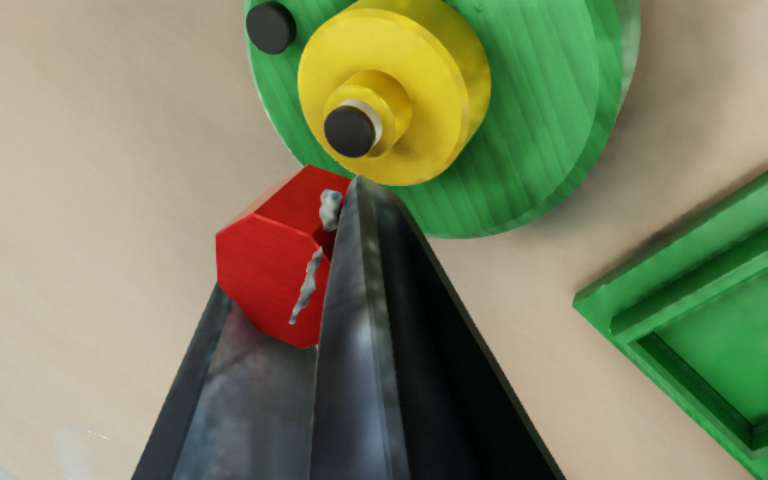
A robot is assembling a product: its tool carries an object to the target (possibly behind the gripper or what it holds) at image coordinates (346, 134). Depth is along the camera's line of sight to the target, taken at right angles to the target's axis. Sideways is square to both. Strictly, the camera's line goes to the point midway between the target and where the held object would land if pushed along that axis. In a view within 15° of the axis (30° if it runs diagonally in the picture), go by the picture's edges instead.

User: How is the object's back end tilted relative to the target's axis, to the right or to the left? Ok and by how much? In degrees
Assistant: left, 1.2°
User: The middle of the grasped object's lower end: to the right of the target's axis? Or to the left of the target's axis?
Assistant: right
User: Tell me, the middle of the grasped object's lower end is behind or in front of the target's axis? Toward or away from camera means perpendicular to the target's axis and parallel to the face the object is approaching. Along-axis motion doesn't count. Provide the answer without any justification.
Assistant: behind
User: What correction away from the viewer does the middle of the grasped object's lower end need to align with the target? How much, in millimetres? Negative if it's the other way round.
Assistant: -7.6
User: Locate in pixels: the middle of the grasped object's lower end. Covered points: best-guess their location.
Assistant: (331, 229)
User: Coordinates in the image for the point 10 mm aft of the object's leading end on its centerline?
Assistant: (296, 266)
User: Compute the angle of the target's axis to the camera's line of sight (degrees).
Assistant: 37.5°
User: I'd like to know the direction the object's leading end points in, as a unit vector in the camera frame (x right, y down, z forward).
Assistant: [0.42, -0.51, 0.75]
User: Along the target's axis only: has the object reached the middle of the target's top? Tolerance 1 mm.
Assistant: no
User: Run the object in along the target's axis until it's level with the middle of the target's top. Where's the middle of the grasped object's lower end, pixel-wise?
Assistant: (357, 199)
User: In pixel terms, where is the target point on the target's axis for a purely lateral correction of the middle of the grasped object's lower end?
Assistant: (318, 161)
